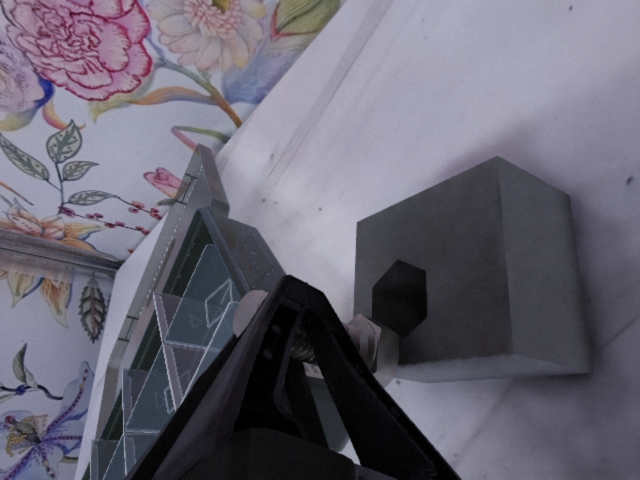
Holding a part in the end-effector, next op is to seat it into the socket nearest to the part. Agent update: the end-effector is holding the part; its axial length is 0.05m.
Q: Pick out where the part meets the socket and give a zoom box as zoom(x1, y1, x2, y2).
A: zoom(190, 140, 530, 480)
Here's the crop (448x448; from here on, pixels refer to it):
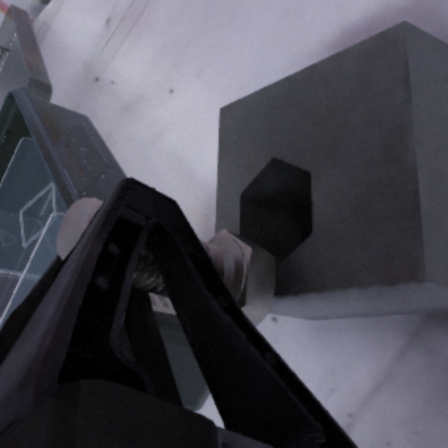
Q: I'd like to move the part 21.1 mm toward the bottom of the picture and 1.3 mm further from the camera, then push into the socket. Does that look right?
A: No. That move goes the wrong way. Swing the part's rear end 7 degrees toward the bottom of the picture, pivoting on its leading end. Move the part 21.1 mm toward the top of the picture and 1.3 mm further from the camera. Then slide it straight in.
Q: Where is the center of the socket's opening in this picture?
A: (273, 211)
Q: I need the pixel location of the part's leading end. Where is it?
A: (242, 289)
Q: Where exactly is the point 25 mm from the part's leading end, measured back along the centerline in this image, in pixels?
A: (164, 261)
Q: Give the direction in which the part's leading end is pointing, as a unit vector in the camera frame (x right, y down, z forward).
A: [0.78, 0.38, 0.49]
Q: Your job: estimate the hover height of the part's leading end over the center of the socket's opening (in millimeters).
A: 6.1
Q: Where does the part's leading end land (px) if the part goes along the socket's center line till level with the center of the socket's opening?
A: (261, 293)
